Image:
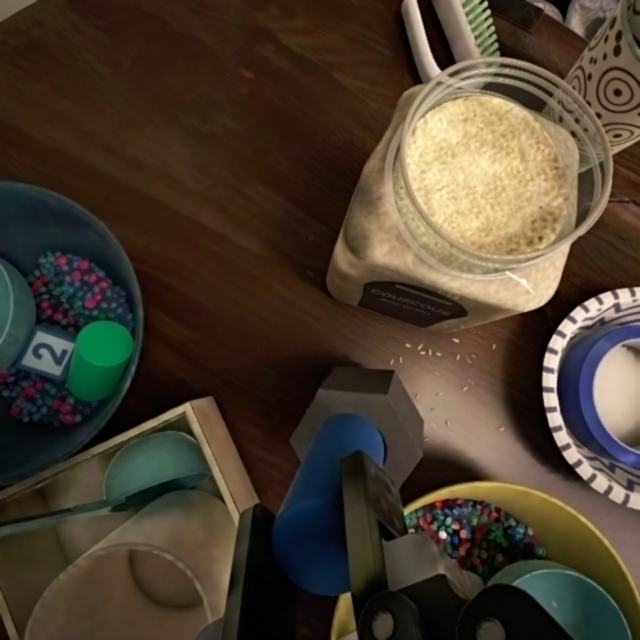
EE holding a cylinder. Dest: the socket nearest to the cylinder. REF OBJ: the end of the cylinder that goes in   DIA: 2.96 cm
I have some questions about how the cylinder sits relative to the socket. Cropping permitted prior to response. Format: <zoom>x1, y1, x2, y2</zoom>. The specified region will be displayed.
<zoom>230, 280, 520, 570</zoom>
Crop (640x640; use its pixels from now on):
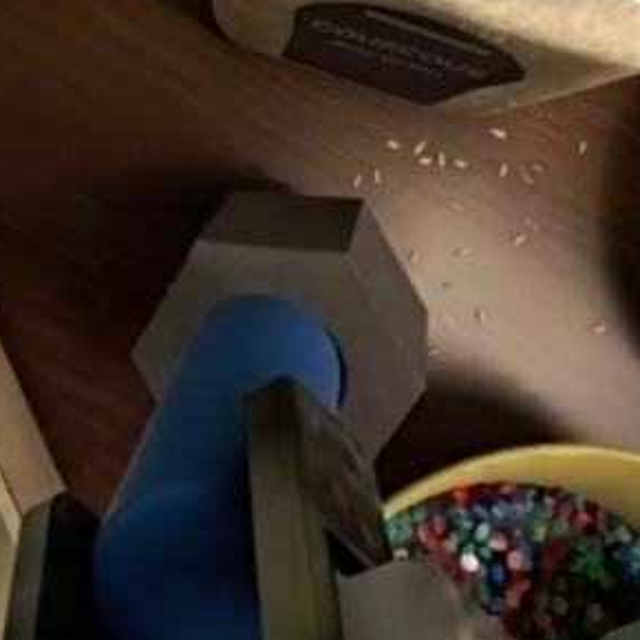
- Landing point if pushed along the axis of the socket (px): [287, 302]
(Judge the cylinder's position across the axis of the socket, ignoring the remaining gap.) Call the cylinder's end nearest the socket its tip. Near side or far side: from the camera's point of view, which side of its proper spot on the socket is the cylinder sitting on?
Near side
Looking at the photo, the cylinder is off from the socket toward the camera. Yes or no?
Yes
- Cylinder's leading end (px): [261, 365]
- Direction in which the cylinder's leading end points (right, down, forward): [0.20, -0.18, 0.96]
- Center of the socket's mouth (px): [270, 371]
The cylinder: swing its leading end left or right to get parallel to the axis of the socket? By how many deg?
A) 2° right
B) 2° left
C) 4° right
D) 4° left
C
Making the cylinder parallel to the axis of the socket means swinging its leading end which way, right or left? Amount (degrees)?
4° right
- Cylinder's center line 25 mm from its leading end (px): [241, 439]
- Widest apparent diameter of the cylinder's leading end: 158 px
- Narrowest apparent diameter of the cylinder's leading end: 140 px
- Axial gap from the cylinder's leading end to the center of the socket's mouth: 29.8 mm
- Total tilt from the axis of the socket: 4°
